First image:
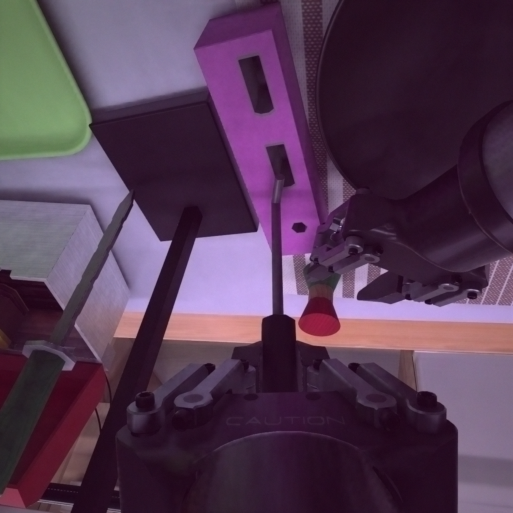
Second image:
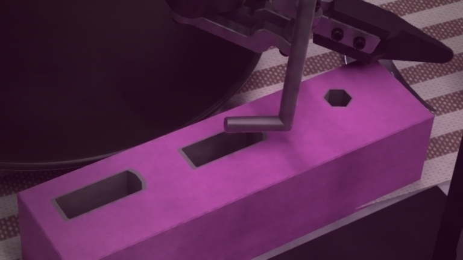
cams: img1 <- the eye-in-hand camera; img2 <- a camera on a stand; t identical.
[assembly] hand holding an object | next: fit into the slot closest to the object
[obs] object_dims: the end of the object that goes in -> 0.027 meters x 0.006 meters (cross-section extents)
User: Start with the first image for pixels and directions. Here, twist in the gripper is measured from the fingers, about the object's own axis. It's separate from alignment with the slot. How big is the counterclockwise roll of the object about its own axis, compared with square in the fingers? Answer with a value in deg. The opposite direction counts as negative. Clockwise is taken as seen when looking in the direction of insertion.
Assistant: -6

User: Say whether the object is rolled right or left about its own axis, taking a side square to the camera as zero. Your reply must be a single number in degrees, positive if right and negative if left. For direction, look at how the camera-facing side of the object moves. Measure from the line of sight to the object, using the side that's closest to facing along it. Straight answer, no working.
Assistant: 7

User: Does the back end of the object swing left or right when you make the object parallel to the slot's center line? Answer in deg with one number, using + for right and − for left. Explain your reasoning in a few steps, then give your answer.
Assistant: Leading end at [277, 188]
50 mm back along its center line: [278, 250]
If it were straight, that would be at [267, 244]
The difference has a component of 12.1 px right
At about 1.72 px/mm, that's 12.1 / 1.72 = 7.0 mm
Its back end leans asin(7.0 / 50) = 8° that way, so its leading end points left
So: -8

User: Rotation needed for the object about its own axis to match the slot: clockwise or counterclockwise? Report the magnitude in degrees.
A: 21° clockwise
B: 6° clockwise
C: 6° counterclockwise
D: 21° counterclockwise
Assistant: D

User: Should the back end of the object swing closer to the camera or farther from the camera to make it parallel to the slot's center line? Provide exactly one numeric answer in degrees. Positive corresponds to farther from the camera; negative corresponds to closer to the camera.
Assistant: -6

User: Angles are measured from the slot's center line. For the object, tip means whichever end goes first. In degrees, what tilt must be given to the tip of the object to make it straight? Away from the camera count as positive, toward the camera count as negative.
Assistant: +6°

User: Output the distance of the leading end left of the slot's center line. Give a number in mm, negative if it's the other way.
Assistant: 0.0

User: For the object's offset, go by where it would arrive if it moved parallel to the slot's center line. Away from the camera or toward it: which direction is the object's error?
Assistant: Away from the camera.

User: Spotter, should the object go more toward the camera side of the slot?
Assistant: Yes

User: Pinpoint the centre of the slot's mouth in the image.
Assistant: [281, 166]

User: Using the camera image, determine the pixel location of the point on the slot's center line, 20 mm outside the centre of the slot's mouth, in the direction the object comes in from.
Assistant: [277, 187]

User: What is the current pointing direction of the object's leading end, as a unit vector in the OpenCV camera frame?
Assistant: [0.01, -0.82, 0.57]

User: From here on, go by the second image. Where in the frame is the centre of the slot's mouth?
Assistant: [224, 143]

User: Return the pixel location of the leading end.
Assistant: [258, 130]

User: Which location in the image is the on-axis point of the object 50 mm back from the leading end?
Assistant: [276, 20]

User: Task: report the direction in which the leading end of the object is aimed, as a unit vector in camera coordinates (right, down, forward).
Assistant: [-0.13, 0.81, 0.58]

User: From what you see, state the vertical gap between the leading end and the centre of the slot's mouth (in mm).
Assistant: 5.9 mm

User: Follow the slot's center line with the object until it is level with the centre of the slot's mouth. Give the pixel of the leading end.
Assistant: [257, 140]

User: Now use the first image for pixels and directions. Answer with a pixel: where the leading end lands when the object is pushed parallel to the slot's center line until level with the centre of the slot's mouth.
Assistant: [278, 182]

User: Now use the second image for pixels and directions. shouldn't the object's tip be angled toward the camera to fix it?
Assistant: no

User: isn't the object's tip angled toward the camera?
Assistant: yes
